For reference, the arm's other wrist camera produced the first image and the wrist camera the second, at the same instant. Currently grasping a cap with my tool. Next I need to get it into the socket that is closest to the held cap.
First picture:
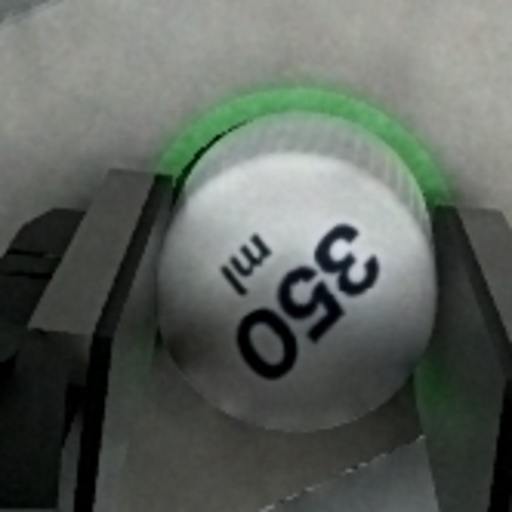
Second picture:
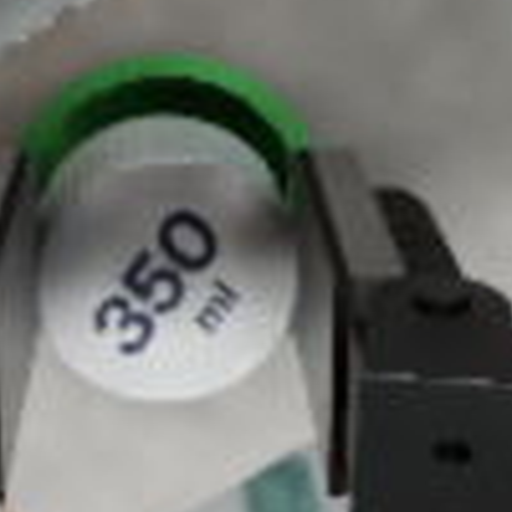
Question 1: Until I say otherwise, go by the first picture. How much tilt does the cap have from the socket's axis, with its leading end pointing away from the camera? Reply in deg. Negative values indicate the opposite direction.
-2.0
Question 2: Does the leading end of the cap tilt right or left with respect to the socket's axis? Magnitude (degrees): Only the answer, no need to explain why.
0.8° right
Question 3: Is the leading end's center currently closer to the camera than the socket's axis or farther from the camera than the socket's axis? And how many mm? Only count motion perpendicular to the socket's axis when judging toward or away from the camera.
3 mm closer
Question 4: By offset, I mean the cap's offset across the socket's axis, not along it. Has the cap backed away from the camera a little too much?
No
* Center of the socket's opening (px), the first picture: (296, 249)
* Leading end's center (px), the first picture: (301, 236)
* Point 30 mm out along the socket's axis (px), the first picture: (283, 385)
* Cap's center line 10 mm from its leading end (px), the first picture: (296, 276)
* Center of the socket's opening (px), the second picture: (163, 204)
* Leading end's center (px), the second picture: (161, 232)
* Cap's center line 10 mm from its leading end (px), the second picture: (166, 268)
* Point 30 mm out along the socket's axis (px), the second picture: (175, 331)
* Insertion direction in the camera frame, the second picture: [-0.08, -0.31, 0.95]
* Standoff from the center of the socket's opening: 2 mm
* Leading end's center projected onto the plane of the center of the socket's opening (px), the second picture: (161, 224)
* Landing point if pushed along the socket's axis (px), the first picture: (302, 229)
